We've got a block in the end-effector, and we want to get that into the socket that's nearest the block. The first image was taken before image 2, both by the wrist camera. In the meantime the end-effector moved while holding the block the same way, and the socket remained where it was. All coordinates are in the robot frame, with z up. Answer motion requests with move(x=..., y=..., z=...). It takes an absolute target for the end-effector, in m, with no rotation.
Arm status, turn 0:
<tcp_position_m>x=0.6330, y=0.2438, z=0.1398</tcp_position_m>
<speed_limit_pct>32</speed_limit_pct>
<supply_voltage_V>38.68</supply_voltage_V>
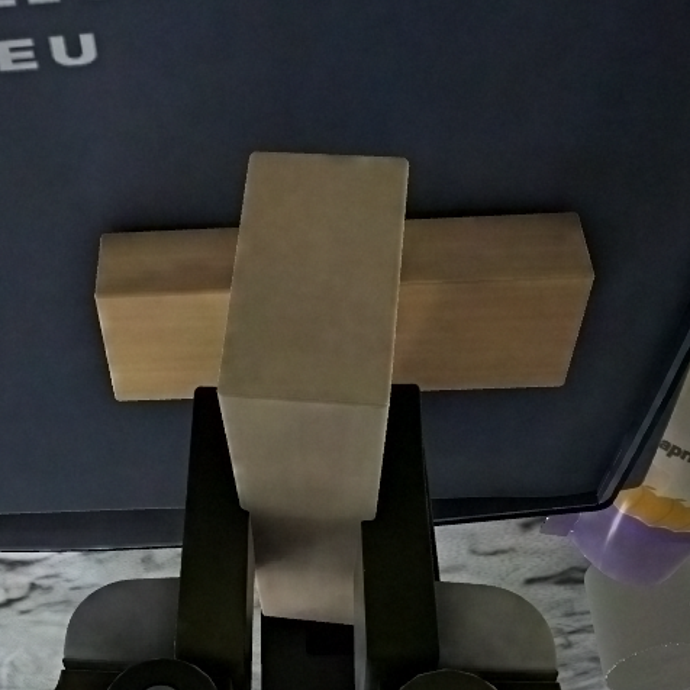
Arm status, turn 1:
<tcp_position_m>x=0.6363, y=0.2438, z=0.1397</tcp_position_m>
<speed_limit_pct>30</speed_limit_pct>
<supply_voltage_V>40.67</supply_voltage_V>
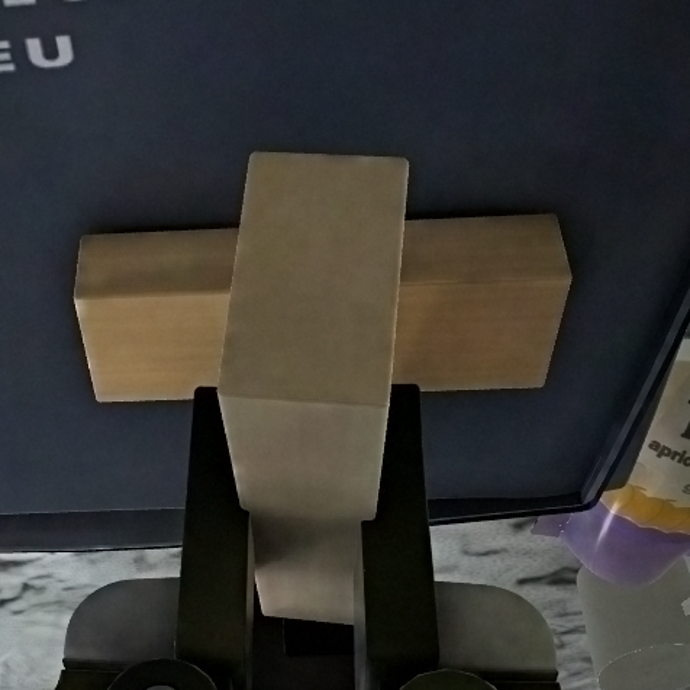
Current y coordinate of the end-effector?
0.2438
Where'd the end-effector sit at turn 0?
x=0.6330, y=0.2438, z=0.1398
